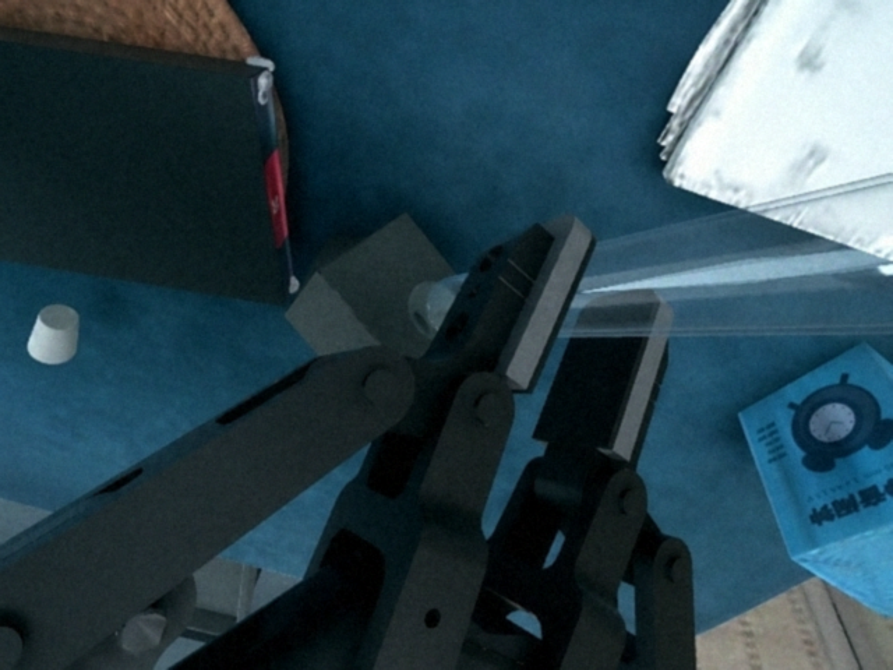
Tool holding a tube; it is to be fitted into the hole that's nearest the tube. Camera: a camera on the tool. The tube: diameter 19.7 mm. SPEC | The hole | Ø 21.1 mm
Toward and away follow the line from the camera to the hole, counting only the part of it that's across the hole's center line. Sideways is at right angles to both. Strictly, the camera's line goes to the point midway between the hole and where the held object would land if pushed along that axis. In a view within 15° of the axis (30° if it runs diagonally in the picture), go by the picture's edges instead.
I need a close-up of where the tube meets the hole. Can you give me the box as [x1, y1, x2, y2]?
[340, 260, 500, 420]
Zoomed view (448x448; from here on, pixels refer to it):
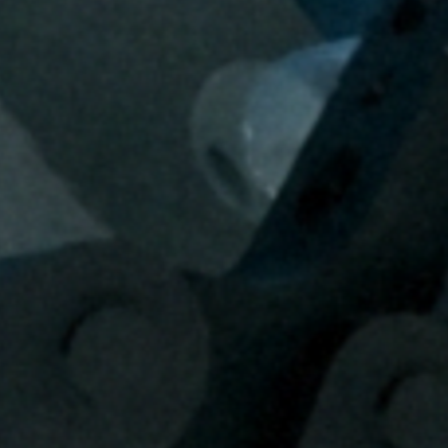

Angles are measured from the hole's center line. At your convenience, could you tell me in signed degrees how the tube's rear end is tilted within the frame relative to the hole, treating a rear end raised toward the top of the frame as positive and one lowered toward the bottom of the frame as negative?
-13°

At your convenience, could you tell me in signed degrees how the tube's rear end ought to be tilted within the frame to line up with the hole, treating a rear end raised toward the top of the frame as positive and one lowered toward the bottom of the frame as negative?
+13°

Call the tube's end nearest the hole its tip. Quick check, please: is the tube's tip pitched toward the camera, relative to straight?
No

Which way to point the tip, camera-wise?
Toward the camera.

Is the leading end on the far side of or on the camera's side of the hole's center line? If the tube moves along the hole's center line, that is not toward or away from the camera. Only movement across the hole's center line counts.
Camera's side

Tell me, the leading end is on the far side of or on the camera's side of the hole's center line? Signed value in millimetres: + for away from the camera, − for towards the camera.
-8.0
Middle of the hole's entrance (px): (272, 143)
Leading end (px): (318, 134)
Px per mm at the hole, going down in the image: 7.8
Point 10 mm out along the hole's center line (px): (313, 114)

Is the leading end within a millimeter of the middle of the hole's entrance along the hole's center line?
No
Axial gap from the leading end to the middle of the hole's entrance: 18.3 mm
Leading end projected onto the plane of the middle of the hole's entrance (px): (241, 187)
